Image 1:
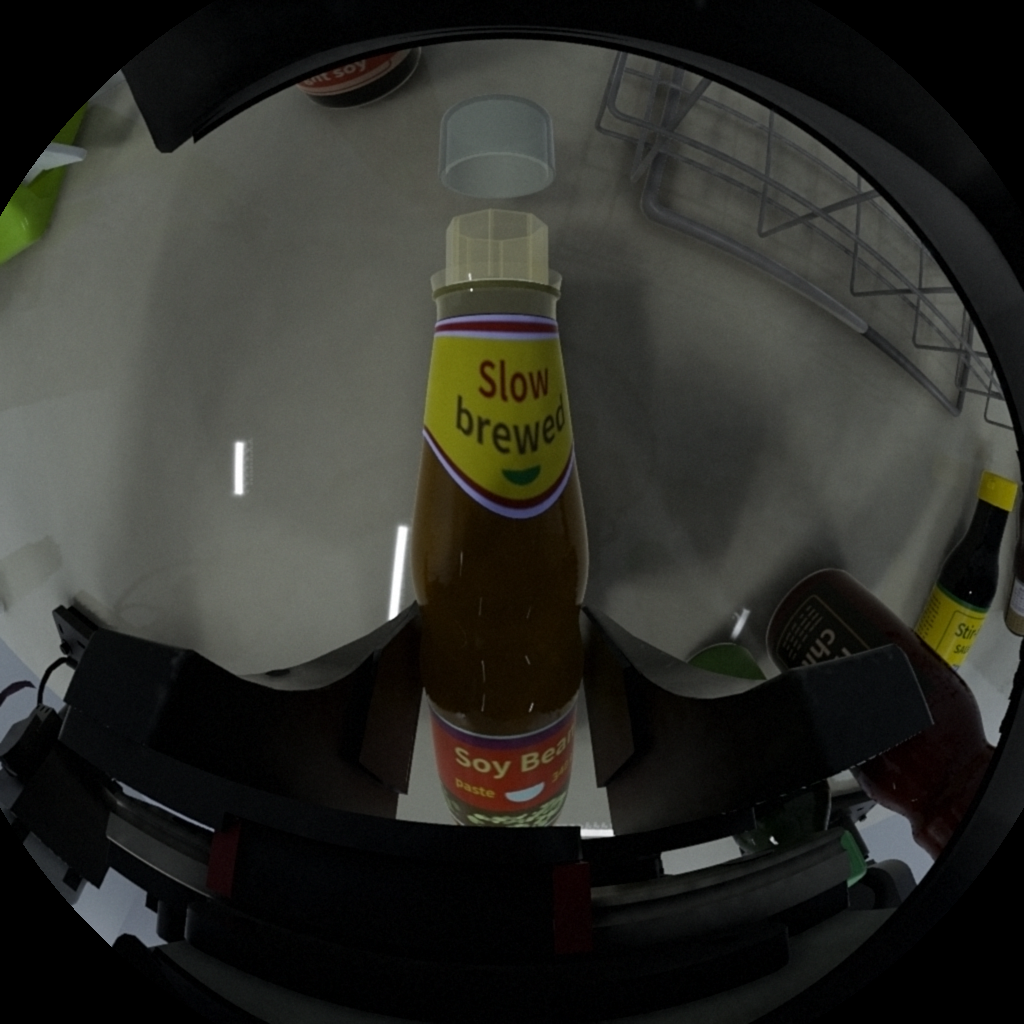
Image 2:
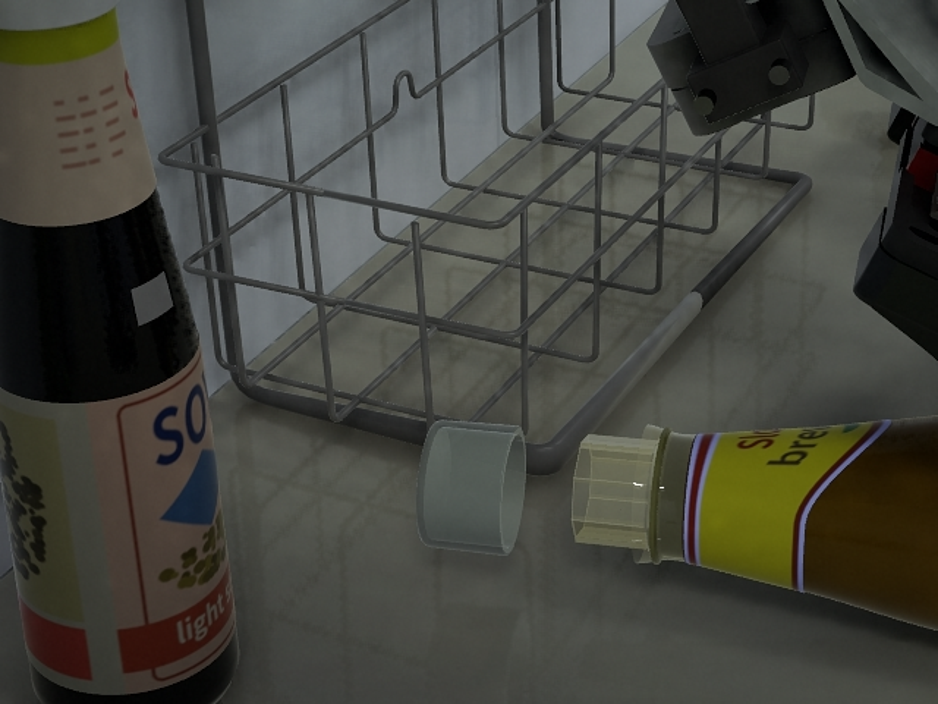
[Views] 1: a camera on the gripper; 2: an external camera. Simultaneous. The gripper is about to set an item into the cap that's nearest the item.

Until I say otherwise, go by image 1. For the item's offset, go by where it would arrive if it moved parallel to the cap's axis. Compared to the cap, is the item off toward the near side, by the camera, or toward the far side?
Toward the near side, 2.9 mm.
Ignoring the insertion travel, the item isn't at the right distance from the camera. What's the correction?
Move it farther from the camera.
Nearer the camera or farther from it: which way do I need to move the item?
Farther from it.
